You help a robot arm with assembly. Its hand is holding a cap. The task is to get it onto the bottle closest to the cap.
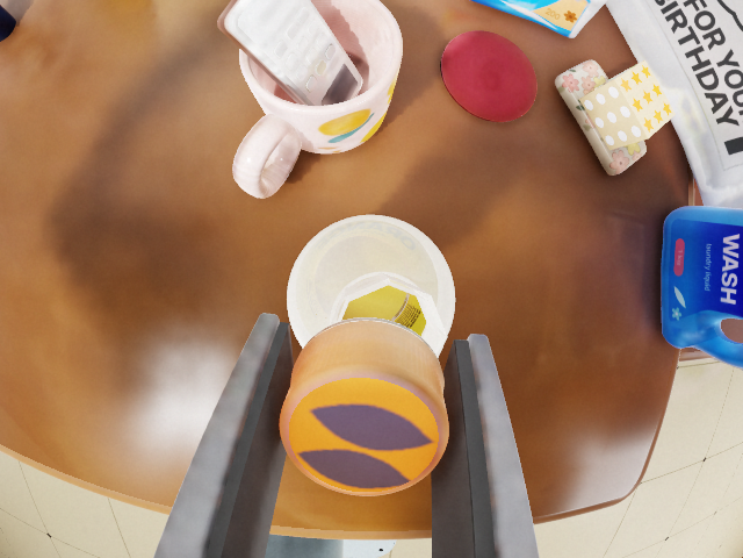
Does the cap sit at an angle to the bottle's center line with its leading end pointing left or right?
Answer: Right
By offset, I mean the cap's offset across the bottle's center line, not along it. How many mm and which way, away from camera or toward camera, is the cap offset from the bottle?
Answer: 7.9 mm away from the camera.
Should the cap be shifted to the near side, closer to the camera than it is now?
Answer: Yes
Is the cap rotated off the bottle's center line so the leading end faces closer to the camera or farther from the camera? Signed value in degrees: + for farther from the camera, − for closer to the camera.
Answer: -6.2
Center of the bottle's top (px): [388, 339]
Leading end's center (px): [367, 386]
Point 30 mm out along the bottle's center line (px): [409, 390]
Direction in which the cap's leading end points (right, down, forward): [0.04, -0.24, 0.97]
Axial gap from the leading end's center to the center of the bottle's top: 5.7 mm
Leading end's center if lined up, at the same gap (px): [391, 346]
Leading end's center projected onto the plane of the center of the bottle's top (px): [366, 377]
